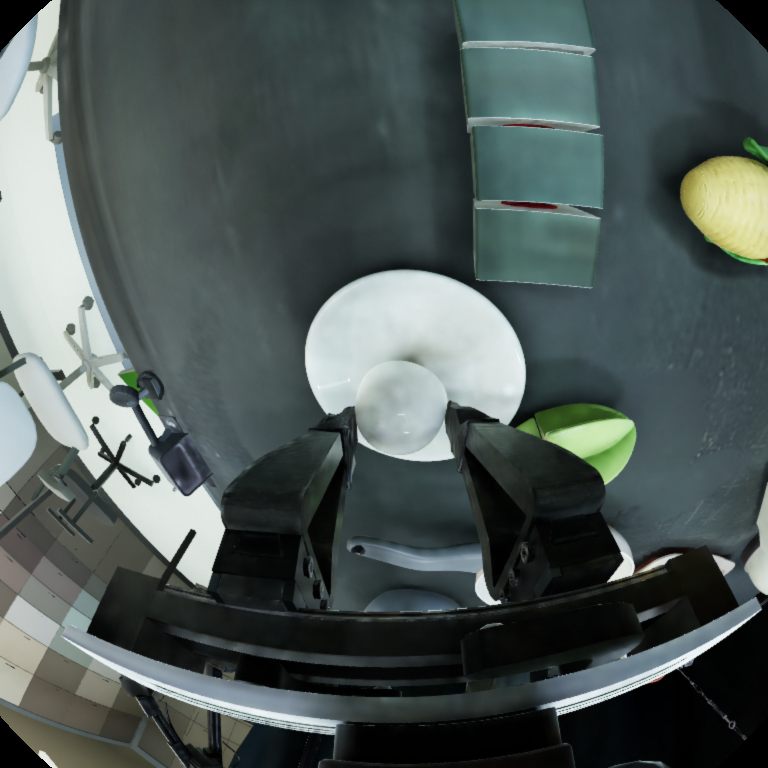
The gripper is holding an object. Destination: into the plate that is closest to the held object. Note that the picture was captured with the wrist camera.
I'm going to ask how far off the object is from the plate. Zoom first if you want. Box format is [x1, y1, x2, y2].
[250, 170, 630, 550]
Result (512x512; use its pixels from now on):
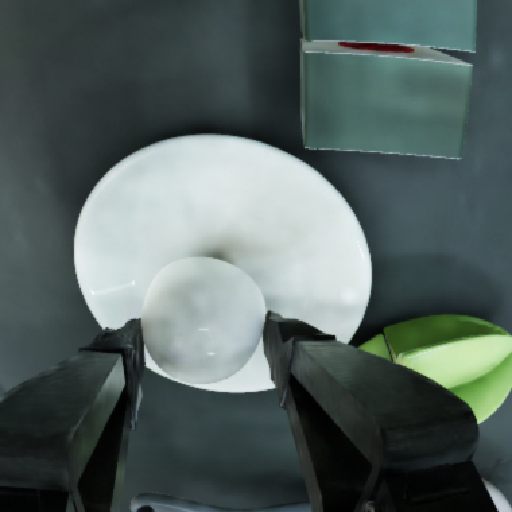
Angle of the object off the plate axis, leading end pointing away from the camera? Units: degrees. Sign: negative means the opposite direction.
0
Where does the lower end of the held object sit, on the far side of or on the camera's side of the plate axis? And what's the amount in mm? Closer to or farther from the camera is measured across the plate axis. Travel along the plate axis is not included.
Far side, 3.5 mm
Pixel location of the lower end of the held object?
(206, 307)
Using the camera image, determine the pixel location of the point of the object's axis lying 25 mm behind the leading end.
(189, 360)
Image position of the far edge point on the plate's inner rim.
(187, 377)
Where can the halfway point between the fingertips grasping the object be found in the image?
(204, 324)
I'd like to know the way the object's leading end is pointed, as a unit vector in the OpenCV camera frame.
[0.22, -0.56, 0.80]
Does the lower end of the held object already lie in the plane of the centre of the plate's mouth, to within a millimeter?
No
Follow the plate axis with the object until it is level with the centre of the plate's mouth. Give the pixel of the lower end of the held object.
(210, 293)
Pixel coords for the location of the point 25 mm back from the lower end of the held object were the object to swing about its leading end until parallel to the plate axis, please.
(190, 360)
